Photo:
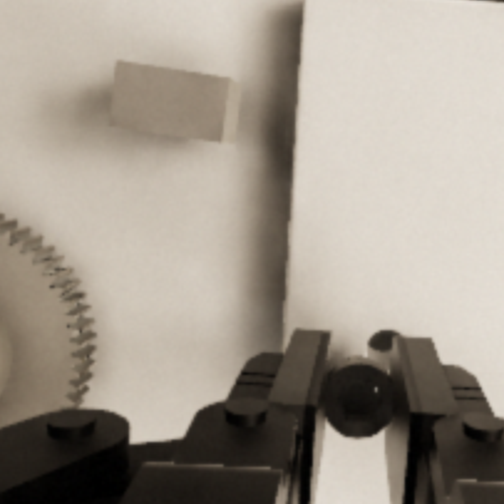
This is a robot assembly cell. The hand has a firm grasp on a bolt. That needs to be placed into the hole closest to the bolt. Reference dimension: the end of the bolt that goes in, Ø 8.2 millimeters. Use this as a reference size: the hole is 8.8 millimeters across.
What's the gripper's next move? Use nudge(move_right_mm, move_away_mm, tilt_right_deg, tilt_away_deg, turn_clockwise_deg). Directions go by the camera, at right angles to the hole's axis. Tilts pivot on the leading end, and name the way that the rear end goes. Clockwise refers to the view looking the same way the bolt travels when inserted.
nudge(7.3, -3.0, -1, 10, 0)
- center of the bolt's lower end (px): (355, 374)
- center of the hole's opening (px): (387, 350)
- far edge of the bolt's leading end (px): (358, 394)
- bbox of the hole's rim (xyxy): [366, 330, 407, 370]
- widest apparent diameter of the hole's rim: 42 px
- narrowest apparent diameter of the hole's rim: 40 px
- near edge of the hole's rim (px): (384, 330)
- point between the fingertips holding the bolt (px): (358, 400)
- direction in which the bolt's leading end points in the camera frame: [-0.06, 0.06, 1.00]
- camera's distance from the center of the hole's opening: 15.3 cm
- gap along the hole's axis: 4.2 mm
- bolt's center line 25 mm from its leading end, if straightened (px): (358, 421)
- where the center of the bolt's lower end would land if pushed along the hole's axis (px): (355, 368)
